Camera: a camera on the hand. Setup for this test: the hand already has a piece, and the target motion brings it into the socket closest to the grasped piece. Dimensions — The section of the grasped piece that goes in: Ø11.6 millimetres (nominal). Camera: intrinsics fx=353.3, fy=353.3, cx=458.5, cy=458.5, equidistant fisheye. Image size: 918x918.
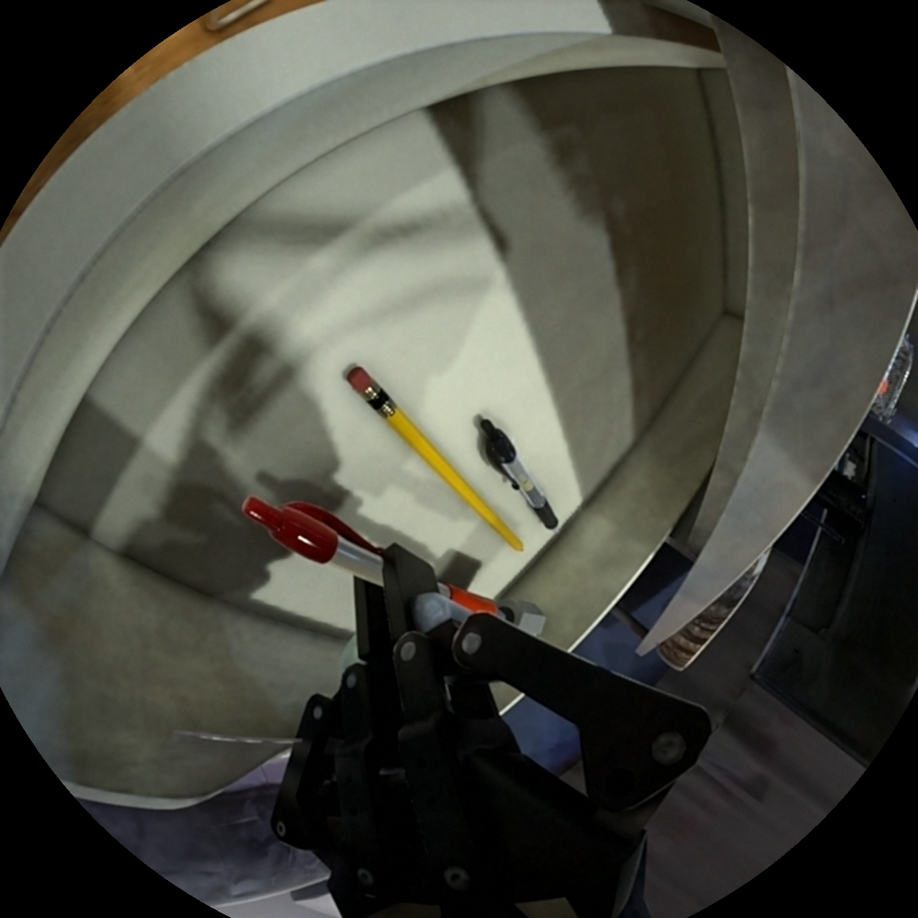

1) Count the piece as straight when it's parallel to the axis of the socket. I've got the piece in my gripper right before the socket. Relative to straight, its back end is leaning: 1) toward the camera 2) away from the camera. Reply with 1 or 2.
2
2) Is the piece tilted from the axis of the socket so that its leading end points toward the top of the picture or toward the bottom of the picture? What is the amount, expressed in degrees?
Down, 5 deg
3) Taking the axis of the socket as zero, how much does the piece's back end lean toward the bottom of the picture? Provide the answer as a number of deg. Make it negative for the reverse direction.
-5
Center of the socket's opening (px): (503, 617)
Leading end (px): (502, 617)
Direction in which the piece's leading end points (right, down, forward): [0.55, 0.51, 0.66]
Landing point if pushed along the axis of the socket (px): (503, 617)
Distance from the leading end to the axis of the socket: 0 mm
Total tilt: 7 deg
